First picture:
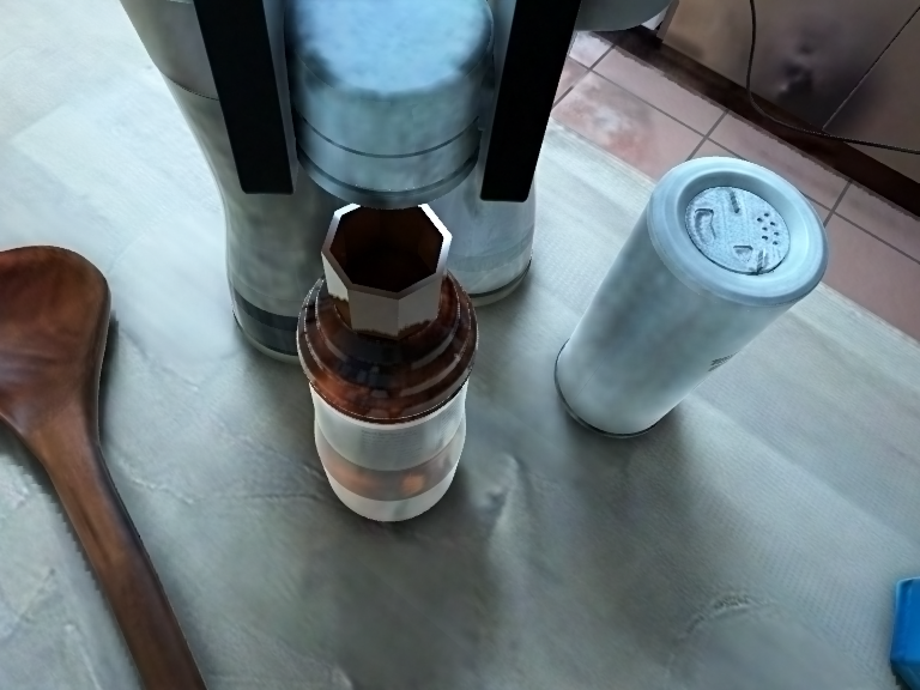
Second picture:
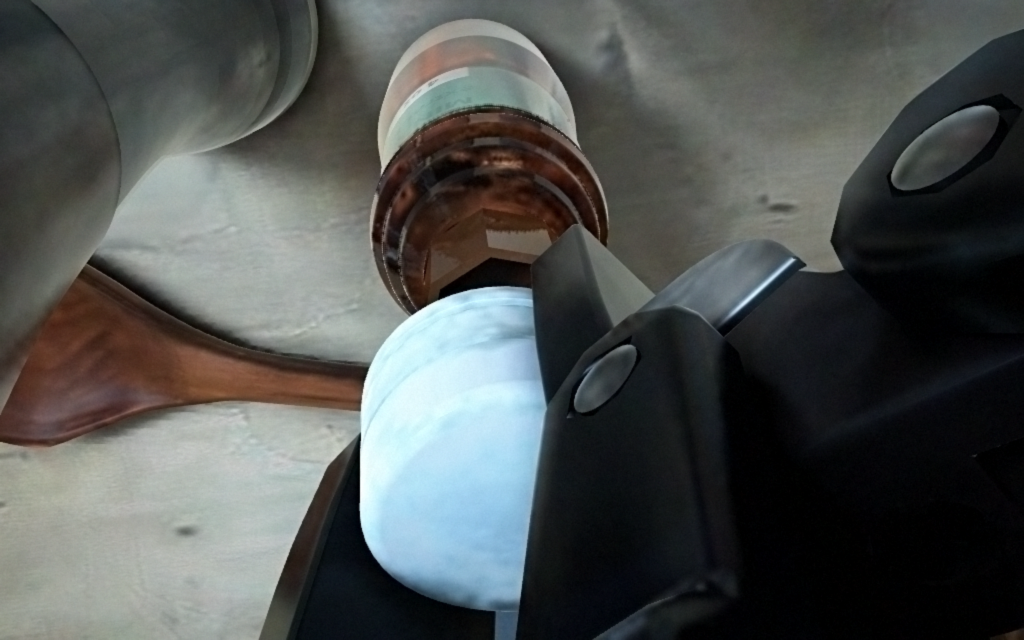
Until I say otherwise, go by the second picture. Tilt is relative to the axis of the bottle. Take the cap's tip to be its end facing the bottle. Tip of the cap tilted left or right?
Left
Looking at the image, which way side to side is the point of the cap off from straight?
Left
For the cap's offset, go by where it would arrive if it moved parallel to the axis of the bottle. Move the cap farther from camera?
Yes
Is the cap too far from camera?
No
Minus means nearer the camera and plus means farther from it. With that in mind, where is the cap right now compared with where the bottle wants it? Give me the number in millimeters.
-3 mm
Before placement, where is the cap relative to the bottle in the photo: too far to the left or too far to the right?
It's too far to the left.
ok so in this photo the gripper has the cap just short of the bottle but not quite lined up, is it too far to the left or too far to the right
too far to the left
